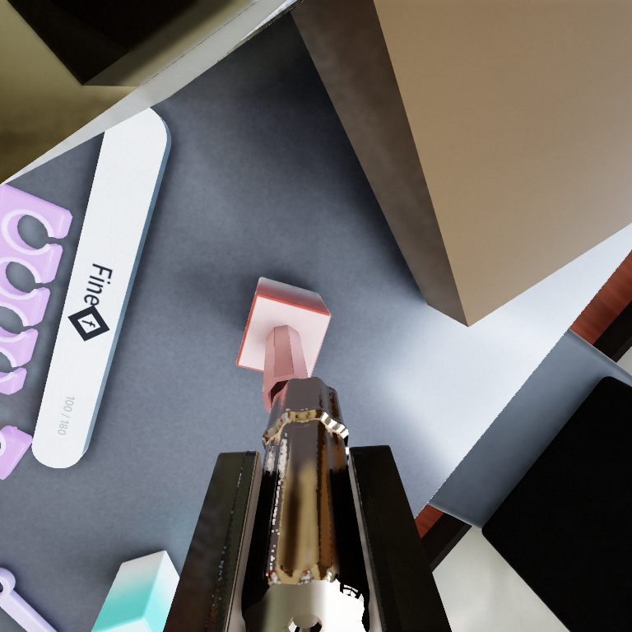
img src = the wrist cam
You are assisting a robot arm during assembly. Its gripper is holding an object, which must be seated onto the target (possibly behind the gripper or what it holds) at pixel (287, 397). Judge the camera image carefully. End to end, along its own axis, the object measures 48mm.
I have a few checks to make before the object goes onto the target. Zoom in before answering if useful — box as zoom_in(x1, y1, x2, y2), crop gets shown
zoom_in(190, 330, 440, 580)
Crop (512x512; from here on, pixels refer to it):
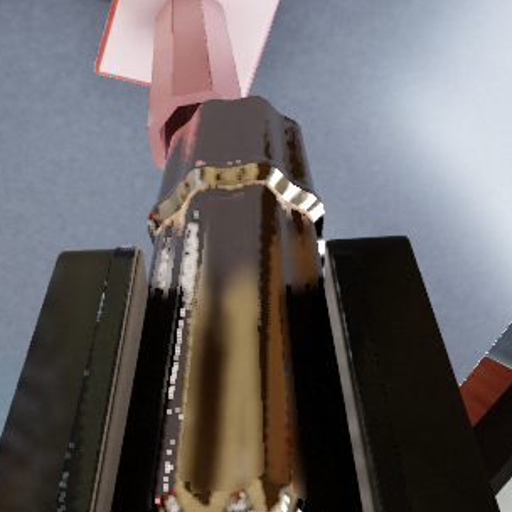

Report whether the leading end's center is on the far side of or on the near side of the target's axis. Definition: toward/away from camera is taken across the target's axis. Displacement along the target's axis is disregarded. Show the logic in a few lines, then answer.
Leading end at [238, 155], target at [199, 137]
Gap along the axis ≈ 4.5 mm
Pushed straight on, it lands at [235, 137]
Its miss has a component of 5.2 px to the far side
Scale that way ≈ 7.0 px/mm
Offset = 5.2 / 7.0 = 0.7 mm
So: Far side

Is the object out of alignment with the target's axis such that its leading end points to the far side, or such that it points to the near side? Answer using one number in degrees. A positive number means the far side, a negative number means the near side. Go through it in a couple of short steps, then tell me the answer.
If it were straight, the object would be seen about 31° from end-on
It's seen about 32° from end-on
Its tail end leans 32 - 31 = 1° to the far side, so its leading end points to the near side
So: -1

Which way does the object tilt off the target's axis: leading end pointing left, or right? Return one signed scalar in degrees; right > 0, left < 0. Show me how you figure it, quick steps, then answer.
Leading end at [238, 155]
30 mm back along its center line: [237, 354]
If it were straight, that would be at [271, 345]
The difference has a component of 34.4 px left
At about 12.29 px/mm, that's 34.4 / 12.29 = 2.8 mm
Its tail end leans asin(2.8 / 30) = 5° that way, so its leading end points right
So: +5

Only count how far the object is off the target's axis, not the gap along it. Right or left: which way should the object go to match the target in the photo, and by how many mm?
Left, 4.6 mm

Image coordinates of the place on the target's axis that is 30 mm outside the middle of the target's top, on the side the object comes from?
[211, 307]

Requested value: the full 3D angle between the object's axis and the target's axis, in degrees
5°
